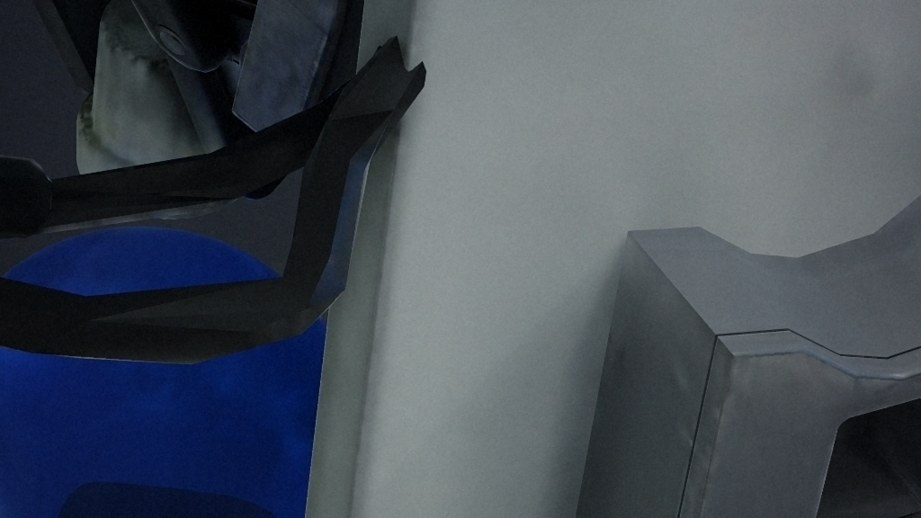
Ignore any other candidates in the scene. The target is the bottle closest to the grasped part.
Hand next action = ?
Swing the grasped part's top 4 deg away from the viewer, pivoting on its bottom. Move the grasped part 3 mm toward the viewer. Then push it straight on.
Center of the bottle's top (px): (150, 256)
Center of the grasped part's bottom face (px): (167, 160)
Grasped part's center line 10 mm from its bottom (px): (169, 105)
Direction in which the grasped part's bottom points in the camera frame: [-0.08, 0.74, 0.67]
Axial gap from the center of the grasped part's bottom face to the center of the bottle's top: 15 mm
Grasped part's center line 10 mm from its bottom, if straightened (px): (171, 102)
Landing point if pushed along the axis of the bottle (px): (161, 244)
